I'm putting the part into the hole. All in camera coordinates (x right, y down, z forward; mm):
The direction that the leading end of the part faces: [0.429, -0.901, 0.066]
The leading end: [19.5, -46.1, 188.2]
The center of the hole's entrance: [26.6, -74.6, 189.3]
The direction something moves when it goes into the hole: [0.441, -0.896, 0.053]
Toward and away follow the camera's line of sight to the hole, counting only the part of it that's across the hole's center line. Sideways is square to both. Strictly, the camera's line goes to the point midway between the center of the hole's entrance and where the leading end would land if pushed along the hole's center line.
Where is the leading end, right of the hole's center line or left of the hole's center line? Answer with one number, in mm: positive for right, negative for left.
6

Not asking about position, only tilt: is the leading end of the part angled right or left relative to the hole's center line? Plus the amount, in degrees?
1 deg left

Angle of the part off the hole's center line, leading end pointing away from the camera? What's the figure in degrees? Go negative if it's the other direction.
1
